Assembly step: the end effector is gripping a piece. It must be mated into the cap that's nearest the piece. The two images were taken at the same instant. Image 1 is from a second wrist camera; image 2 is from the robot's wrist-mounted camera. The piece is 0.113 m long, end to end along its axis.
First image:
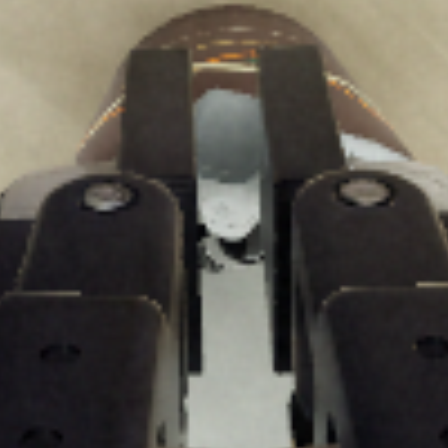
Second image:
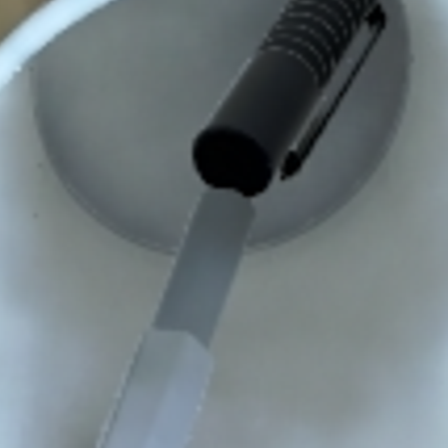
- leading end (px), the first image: (231, 216)
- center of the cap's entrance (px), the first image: (247, 232)
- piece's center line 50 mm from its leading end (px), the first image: (230, 191)
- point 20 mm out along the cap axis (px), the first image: (266, 224)
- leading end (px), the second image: (225, 211)
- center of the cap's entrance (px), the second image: (231, 163)
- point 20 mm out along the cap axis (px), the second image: (174, 254)
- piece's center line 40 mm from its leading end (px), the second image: (145, 432)
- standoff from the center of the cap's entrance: 4.5 mm
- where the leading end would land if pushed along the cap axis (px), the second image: (237, 192)
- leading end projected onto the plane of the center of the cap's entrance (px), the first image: (228, 218)

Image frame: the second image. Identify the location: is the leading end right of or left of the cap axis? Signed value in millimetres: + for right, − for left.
2.9

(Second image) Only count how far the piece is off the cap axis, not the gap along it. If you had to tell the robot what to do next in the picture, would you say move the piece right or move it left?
I'd say move it left.

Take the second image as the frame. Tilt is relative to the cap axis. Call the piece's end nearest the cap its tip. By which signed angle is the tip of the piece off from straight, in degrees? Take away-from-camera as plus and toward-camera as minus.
-2°

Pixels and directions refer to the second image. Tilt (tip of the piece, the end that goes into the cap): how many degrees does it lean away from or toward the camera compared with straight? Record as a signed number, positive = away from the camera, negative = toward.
-2°

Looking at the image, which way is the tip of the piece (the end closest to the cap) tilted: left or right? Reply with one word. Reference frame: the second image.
left

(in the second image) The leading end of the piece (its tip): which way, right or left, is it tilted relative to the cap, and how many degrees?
Left, 9°

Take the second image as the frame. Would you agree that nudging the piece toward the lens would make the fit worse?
No

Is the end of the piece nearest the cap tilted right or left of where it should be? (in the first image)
right

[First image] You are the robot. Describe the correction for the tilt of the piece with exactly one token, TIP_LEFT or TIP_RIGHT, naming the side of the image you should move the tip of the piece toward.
TIP_LEFT
